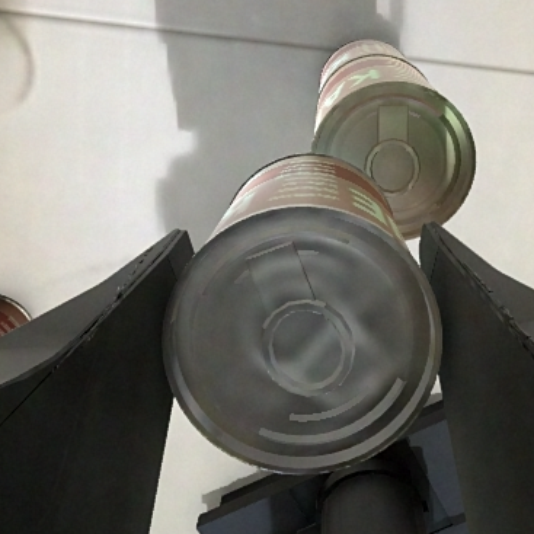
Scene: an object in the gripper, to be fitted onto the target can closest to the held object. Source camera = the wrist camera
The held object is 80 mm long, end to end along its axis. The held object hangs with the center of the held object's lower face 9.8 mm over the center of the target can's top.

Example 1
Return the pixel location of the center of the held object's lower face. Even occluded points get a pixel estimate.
(310, 237)

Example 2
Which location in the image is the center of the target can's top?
(393, 164)

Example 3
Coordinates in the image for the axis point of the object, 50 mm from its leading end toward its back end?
(305, 290)

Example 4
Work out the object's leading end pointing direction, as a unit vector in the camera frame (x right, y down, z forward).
[-0.03, -0.12, 0.99]

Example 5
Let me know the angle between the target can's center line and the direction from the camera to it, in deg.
17 degrees

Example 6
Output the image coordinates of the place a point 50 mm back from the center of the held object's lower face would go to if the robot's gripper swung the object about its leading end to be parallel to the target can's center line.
(303, 316)

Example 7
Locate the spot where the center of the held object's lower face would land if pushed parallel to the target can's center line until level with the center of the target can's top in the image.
(311, 225)

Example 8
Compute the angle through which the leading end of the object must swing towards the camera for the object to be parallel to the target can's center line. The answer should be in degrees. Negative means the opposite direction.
+7

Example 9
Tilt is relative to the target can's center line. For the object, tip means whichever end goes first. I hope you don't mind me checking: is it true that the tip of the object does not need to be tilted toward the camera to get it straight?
No

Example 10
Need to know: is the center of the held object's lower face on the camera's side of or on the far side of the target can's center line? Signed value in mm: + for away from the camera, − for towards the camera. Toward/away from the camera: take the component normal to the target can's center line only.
+18.3

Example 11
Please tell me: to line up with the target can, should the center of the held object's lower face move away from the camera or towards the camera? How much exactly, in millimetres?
Towards, 18.3 mm

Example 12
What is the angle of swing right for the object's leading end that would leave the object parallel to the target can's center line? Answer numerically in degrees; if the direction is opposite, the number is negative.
+1
